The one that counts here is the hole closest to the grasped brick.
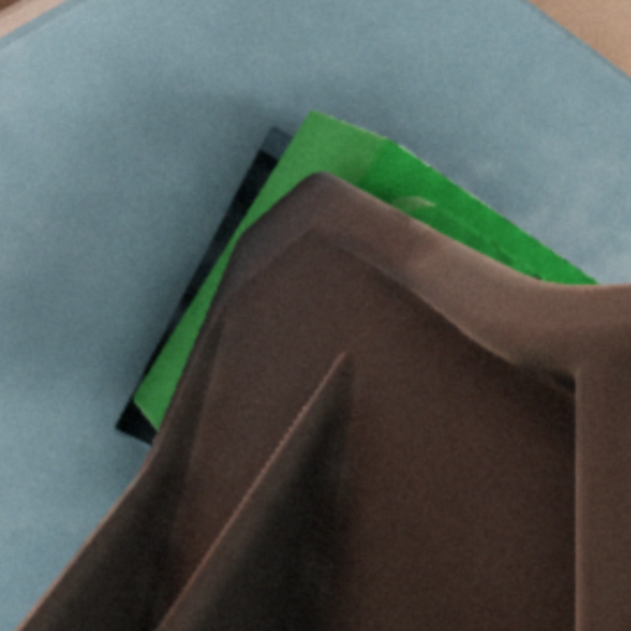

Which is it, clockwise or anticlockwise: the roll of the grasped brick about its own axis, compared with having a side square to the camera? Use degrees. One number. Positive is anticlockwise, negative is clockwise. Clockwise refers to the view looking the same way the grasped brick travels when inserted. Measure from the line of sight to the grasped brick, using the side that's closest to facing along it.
4
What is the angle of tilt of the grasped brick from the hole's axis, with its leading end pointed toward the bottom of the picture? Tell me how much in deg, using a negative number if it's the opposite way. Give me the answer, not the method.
-9
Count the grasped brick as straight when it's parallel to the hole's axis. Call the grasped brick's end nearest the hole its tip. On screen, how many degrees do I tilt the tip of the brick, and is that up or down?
9°, down
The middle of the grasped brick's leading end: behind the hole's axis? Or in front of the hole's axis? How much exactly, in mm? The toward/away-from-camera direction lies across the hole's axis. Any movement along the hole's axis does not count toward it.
Behind, 0.2 mm
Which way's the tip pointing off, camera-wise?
Away from the camera.
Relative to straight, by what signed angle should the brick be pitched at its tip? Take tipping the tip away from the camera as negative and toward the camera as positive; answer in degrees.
+2°
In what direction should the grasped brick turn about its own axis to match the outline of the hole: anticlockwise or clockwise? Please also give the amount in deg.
Anticlockwise, 1°
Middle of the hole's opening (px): [330, 353]
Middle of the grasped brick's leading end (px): [352, 334]
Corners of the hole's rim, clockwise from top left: [272, 124], [524, 282], [383, 564], [112, 432]
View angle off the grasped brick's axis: 26°
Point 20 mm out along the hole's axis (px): [425, 384]
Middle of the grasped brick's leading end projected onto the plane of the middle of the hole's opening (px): [338, 330]
